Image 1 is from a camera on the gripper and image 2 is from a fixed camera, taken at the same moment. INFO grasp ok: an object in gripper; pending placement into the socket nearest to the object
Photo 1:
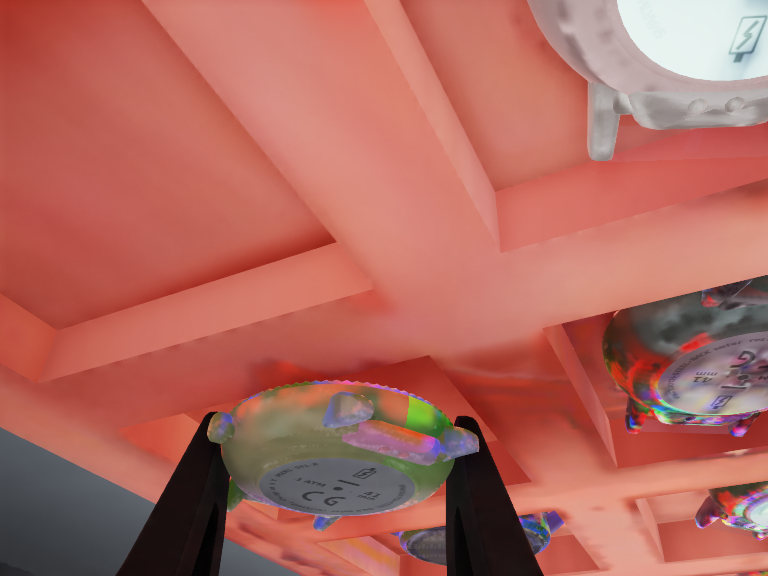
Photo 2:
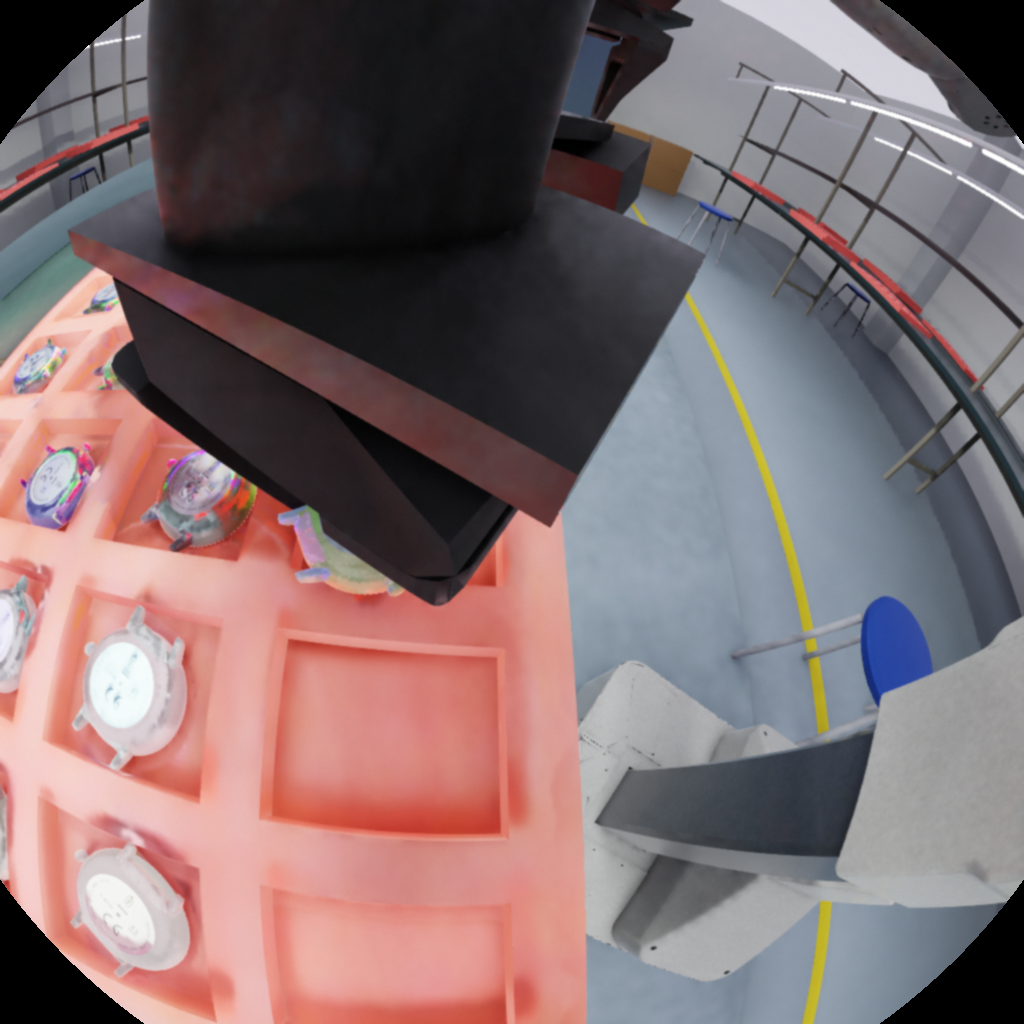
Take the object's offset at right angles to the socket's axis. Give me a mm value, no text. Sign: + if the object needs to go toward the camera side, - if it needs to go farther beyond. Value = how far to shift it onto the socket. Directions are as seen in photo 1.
-18.6
